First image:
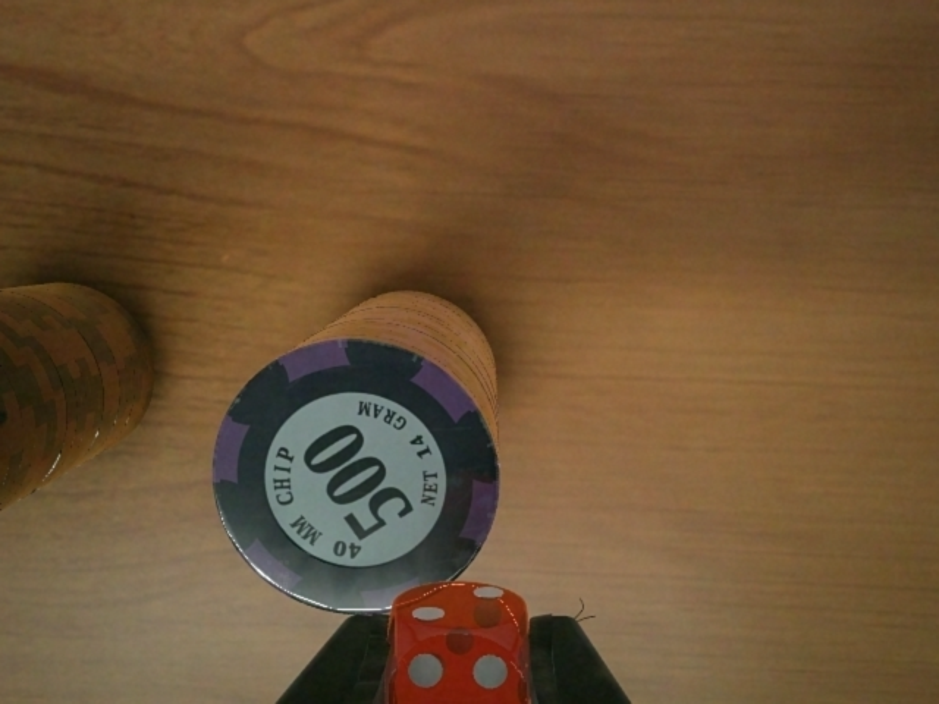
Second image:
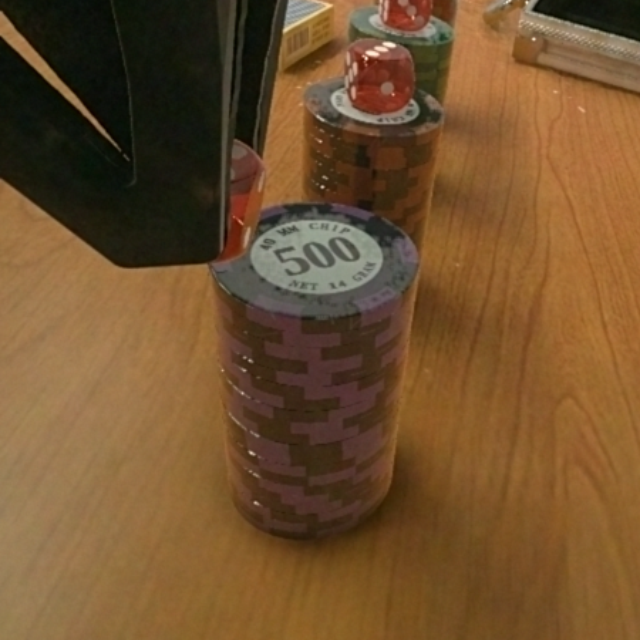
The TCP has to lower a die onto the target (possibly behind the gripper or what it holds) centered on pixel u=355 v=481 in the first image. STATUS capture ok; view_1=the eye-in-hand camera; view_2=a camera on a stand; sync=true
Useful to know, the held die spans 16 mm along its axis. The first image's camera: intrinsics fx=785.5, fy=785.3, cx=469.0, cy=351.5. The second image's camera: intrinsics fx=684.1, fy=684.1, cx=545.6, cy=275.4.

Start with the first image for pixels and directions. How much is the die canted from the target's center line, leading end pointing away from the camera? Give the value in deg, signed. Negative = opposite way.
6

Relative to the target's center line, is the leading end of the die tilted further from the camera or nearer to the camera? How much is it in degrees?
6° further

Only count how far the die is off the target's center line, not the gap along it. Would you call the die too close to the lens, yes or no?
No

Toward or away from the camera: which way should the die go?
Toward the camera
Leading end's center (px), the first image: (459, 640)
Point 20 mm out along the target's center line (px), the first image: (326, 538)
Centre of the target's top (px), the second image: (318, 254)
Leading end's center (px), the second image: (200, 236)
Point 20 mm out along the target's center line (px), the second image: (321, 166)
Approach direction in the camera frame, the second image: [-0.22, 0.79, 0.58]
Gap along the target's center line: 11.7 mm
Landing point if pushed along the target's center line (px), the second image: (205, 289)
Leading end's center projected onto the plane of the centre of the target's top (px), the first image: (462, 597)
